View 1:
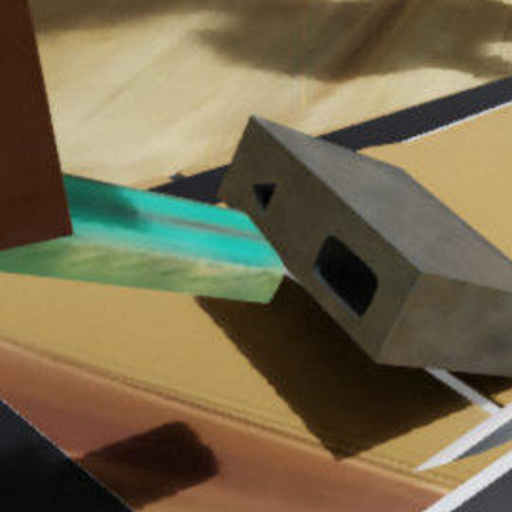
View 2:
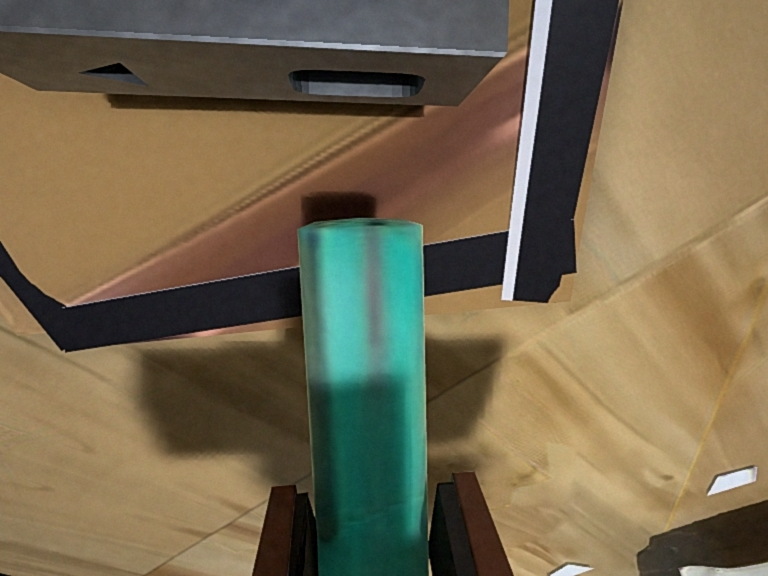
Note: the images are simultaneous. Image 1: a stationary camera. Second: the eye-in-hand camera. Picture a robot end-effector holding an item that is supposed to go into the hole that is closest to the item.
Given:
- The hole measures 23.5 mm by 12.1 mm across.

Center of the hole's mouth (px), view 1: (344, 275)
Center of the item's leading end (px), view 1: (258, 257)
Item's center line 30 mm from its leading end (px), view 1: (117, 233)
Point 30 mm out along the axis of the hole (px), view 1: (229, 252)
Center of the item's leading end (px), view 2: (359, 217)
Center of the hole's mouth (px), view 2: (357, 84)
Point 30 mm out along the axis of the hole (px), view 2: (358, 253)
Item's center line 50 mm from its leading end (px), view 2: (369, 469)
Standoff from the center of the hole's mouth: 23.4 mm
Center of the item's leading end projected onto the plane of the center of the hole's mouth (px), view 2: (358, 84)
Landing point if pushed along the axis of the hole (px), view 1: (345, 275)
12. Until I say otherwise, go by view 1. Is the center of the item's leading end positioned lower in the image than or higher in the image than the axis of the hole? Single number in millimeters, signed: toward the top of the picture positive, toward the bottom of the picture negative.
+0.2
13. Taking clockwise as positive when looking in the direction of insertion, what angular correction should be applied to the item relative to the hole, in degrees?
-7°
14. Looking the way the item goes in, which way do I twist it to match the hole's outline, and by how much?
Counterclockwise, 7°
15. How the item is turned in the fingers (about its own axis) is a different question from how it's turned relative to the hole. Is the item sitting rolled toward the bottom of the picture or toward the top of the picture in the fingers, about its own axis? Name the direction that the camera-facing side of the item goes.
Down
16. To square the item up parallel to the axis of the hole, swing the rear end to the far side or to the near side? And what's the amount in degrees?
Far side, 1 degree
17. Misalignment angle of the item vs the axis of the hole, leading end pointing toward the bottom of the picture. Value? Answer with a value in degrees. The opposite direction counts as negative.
-2
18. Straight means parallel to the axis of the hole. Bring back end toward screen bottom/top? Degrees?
Toward screen top, 2°
